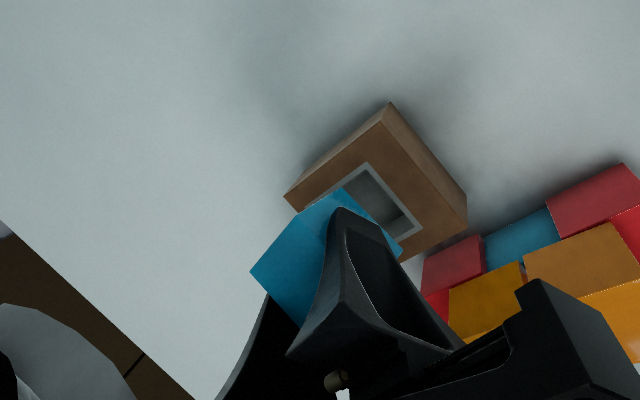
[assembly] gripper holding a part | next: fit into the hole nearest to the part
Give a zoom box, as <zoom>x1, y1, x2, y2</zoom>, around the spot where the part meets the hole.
<zoom>200, 50, 480, 330</zoom>
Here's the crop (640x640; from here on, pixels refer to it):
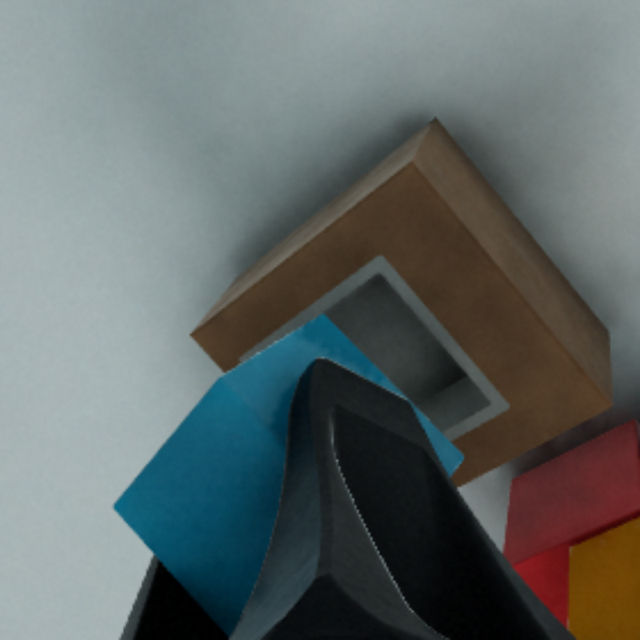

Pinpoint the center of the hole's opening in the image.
x=369, y=382

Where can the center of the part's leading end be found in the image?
x=335, y=441

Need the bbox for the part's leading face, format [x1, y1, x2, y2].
[221, 311, 466, 560]

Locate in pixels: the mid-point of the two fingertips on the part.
x=281, y=454

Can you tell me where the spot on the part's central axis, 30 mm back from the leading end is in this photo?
x=264, y=506

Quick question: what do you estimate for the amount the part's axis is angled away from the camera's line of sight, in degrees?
35.0°

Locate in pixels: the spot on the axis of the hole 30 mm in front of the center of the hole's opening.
x=340, y=453

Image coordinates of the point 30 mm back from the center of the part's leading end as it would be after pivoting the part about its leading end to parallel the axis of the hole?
x=296, y=533

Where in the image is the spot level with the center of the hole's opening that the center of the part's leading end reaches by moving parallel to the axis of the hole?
x=364, y=370

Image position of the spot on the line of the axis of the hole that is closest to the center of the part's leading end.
x=340, y=453

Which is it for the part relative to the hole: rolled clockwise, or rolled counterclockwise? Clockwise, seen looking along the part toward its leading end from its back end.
Counterclockwise

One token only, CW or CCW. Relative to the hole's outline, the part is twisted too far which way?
CCW

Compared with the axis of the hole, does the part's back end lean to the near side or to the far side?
Near side

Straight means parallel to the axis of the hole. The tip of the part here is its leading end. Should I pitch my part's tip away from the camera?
No.

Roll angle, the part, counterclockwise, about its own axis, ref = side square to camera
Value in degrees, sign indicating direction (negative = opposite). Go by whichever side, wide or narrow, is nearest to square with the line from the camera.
1.9

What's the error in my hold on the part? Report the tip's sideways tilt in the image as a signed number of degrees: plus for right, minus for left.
13.7°

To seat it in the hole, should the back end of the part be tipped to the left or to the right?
right
